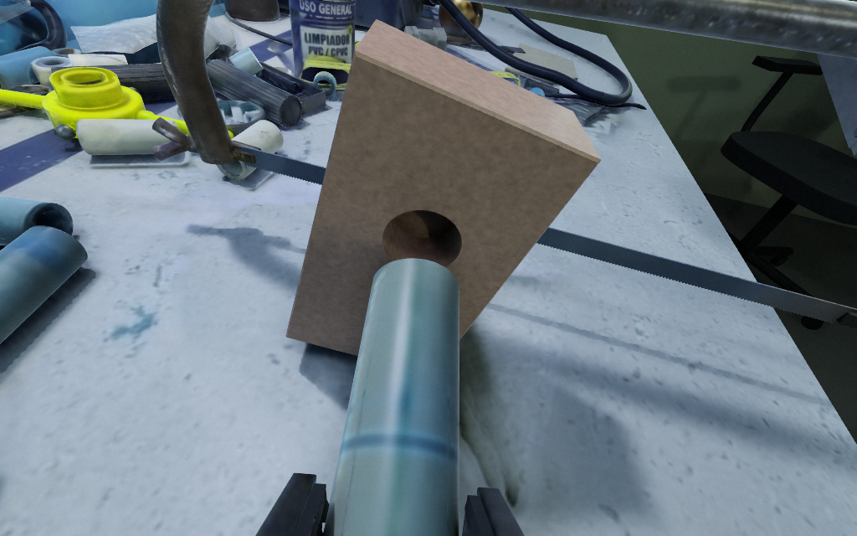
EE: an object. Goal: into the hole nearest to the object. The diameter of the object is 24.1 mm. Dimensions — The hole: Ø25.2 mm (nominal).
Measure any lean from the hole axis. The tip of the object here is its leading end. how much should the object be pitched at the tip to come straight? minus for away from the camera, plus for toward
-5°
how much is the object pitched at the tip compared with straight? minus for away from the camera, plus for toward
+5°
